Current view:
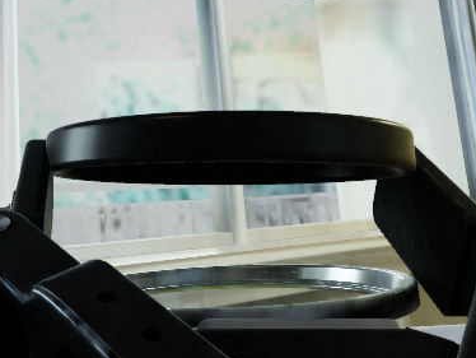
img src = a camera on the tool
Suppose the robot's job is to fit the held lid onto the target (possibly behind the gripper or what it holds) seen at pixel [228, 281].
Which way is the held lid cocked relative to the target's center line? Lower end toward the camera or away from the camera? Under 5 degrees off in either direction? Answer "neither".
neither
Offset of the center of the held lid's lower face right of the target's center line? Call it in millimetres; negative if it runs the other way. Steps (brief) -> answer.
Lower end at (223, 176), target at (228, 281)
Gap along the axis ≈ 22.6 mm
Pushed straight on, it lands at (232, 279)
Its miss has a component of 4.0 px right
Scale that way ≈ 4.59 px/mm
Offset = 4.0 / 4.59 = 0.9 mm
=> 0.9
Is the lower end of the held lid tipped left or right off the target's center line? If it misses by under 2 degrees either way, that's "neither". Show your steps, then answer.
Lower end at (223, 176)
10 mm back along its center line: (222, 132)
If it were straight, that would be at (219, 132)
The difference has a component of 2.4 px right
At about 4.34 px/mm, that's 2.4 / 4.34 = 0.6 mm
Its tail end leans asin(0.6 / 10) = 3° that way, so its lower end points left
=> left
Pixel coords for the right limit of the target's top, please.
(411, 274)
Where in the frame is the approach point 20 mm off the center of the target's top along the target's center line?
(220, 188)
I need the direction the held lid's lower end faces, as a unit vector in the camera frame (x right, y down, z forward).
[-0.01, 0.97, -0.24]
